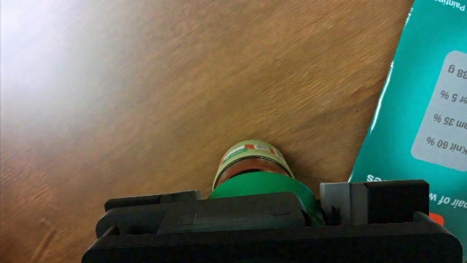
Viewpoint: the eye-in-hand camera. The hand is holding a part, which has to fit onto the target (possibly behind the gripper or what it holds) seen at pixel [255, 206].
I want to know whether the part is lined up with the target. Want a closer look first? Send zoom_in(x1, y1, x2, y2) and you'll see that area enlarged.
zoom_in(160, 23, 400, 263)
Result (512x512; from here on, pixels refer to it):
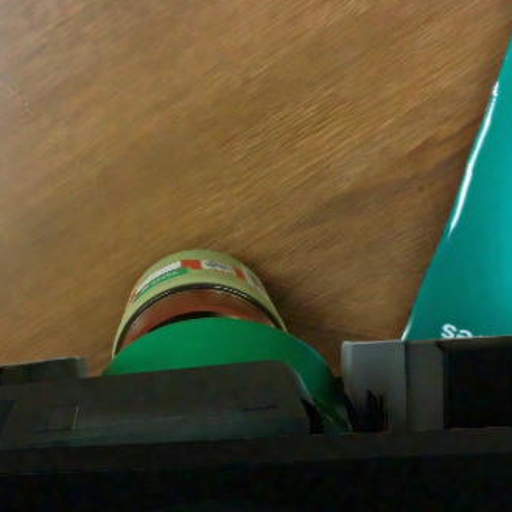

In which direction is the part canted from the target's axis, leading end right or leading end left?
right

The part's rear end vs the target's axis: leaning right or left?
left

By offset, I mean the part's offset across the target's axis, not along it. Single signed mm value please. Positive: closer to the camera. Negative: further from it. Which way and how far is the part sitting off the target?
10.6

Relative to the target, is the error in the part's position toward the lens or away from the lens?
Toward the lens

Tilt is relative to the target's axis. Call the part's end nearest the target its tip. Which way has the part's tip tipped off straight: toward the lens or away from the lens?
Toward the lens, by 20°.

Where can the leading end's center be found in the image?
[215, 416]

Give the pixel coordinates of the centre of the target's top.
[204, 392]

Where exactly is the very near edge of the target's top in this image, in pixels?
[196, 305]

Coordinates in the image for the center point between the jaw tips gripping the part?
[210, 373]

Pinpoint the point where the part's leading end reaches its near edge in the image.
[205, 317]

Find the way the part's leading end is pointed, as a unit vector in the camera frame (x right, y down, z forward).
[0.04, -0.50, 0.87]

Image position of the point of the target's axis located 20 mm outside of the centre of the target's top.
[206, 420]

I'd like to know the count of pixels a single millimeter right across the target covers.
3.0

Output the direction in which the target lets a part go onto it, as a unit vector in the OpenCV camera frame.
[0.04, -0.18, 0.98]

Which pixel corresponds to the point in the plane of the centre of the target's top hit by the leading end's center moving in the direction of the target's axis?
[209, 361]
